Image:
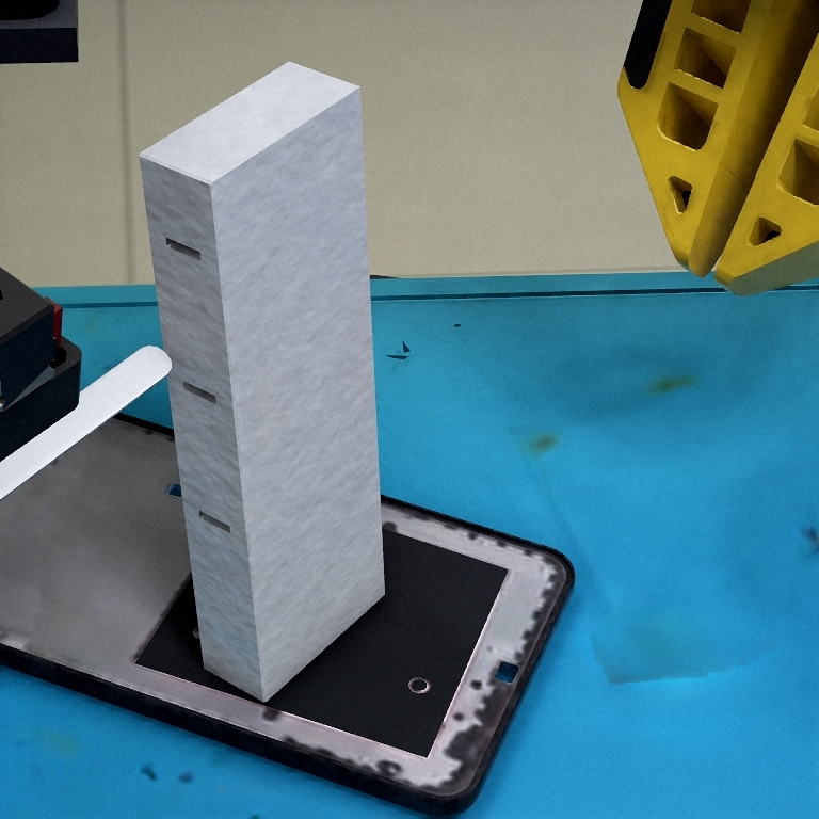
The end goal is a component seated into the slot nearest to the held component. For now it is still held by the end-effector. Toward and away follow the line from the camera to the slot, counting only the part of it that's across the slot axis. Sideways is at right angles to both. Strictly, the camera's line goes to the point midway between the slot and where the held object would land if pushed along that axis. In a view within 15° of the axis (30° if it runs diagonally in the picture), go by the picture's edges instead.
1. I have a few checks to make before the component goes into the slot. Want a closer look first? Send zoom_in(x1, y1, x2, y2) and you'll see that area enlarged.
zoom_in(30, 250, 240, 460)
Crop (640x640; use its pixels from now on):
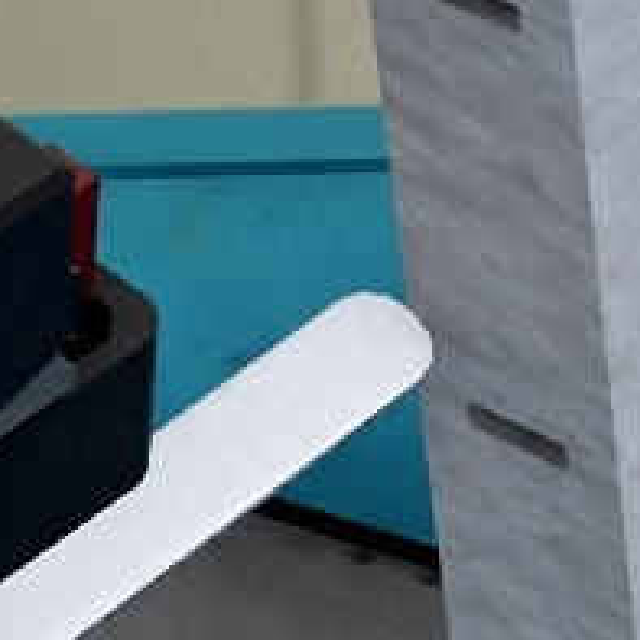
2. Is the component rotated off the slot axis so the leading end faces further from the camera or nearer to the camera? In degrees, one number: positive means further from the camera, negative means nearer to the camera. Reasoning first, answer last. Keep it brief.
If it were straight, the component would be seen about 57° from end-on
It's seen about 57° from end-on
Its tail end leans 57 - 57 = 0°
So: 0
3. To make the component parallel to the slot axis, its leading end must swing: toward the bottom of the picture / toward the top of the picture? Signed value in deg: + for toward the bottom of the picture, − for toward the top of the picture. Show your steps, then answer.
Leading end at (413,317)
20 mm back along its center line: (172,494)
If it were straight, that would be at (171,489)
The difference has a component of 5.2 px toward the bottom of the picture
At about 17.79 px/mm, that's 5.2 / 17.79 = 0.3 mm
Its tail end leans asin(0.3 / 20) = 1° that way, so its leading end points toward the top of the picture
So: 1
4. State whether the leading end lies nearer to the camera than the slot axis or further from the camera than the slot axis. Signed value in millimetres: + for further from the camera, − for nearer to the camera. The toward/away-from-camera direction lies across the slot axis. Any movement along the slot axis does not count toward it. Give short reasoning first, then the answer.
Leading end at (413,317), slot at (518,435)
Gap along the axis ≈ 0.4 mm
Pushed straight in, it lands at (418,313)
Its miss has a component of 8.5 px further from the camera
Scale that way ≈ 9.48 px/mm
Offset = 8.5 / 9.48 = 0.9 mm
So: 0.9
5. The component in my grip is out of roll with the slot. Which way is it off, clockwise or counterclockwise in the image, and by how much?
Clockwise, by 31°.
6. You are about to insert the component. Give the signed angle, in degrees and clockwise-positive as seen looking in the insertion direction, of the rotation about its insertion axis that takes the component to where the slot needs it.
-31°
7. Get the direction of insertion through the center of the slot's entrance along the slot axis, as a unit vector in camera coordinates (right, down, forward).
[0.61, -0.50, 0.61]
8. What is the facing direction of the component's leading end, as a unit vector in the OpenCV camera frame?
[0.61, -0.52, 0.61]
